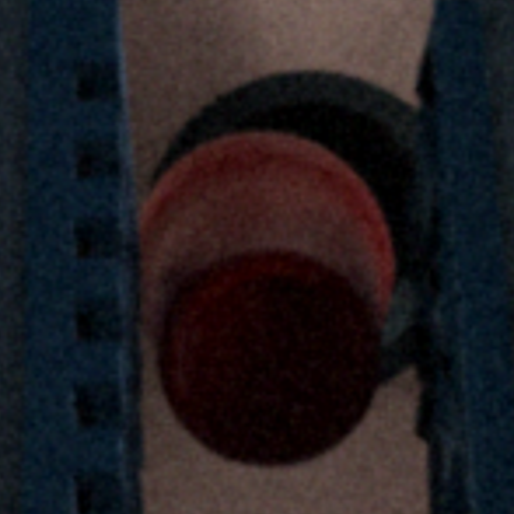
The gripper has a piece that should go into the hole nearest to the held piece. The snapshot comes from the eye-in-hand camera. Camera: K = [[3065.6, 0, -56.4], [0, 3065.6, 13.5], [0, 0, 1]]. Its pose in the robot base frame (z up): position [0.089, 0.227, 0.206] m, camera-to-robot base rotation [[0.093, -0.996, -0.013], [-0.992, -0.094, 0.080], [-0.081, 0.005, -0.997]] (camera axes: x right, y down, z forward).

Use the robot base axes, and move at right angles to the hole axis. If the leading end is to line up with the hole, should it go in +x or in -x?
+x

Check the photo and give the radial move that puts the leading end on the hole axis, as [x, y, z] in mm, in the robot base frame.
[0.9, -2.9, 0.0]

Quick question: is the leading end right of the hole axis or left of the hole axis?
Left

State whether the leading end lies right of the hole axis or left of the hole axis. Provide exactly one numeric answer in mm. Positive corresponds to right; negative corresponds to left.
-3

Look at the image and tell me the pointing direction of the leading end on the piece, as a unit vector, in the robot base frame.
[0.06, 0.00, -1.00]

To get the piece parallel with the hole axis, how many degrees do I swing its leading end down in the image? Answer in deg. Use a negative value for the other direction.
4

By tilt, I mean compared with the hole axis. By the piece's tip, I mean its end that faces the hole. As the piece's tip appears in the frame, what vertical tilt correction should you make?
Tip tilted down

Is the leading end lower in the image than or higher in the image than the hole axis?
Lower

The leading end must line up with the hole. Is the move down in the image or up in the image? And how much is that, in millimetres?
1 mm up
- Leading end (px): [260, 257]
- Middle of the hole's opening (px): [308, 235]
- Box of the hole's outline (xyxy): [173, 101, 443, 369]
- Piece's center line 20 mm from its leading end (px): [265, 316]
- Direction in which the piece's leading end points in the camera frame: [0.09, -0.07, 0.99]
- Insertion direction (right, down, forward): [0.08, 0.00, 1.00]

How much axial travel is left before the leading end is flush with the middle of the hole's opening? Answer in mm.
Hard to tell from nearly end-on: probably 0 to 11 mm. A look from the side would help.
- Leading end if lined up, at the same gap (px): [313, 246]
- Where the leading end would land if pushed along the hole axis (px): [257, 246]
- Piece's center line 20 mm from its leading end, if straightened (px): [269, 291]
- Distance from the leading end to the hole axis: 3 mm
